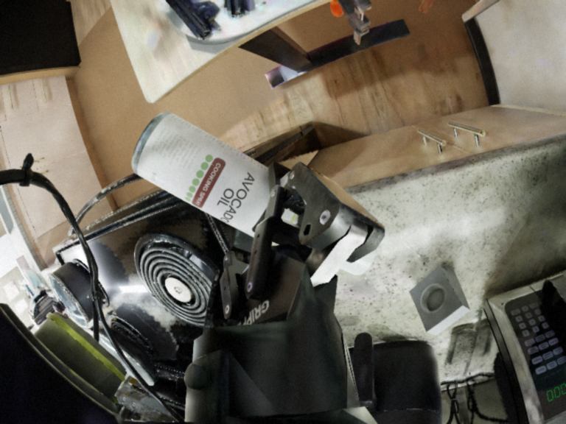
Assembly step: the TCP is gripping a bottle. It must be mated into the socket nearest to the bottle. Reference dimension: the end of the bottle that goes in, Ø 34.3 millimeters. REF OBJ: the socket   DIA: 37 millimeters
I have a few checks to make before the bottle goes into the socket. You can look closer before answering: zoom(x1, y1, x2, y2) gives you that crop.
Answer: zoom(250, 100, 530, 380)
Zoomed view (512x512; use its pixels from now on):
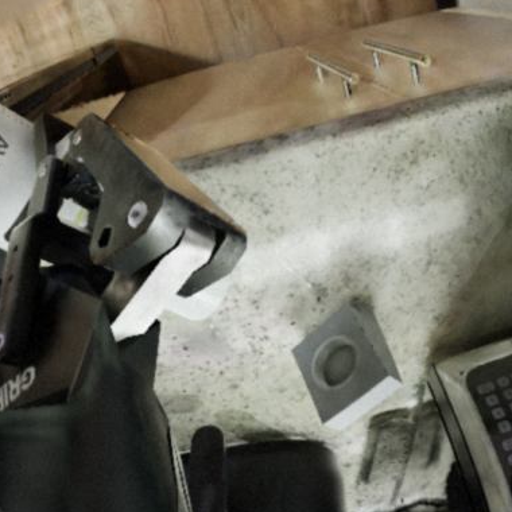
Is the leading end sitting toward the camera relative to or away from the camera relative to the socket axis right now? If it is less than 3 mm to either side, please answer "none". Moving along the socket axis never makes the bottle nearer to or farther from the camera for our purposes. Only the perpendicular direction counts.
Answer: Toward
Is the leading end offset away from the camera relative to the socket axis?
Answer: No
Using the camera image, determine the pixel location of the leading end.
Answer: (206, 291)
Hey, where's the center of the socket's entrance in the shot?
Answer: (334, 362)
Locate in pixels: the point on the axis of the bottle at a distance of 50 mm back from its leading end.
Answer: (132, 250)
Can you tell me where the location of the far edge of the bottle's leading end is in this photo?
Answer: (190, 282)
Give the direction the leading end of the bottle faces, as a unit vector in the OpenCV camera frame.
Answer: [0.83, 0.47, 0.30]
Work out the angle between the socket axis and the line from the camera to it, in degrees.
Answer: 33.2°
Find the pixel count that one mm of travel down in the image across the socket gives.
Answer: 1.3
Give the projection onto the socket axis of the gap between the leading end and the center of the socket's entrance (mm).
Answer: 160.9 mm
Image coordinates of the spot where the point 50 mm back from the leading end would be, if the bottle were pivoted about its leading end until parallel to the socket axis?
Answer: (132, 249)
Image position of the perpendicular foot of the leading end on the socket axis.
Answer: (191, 282)
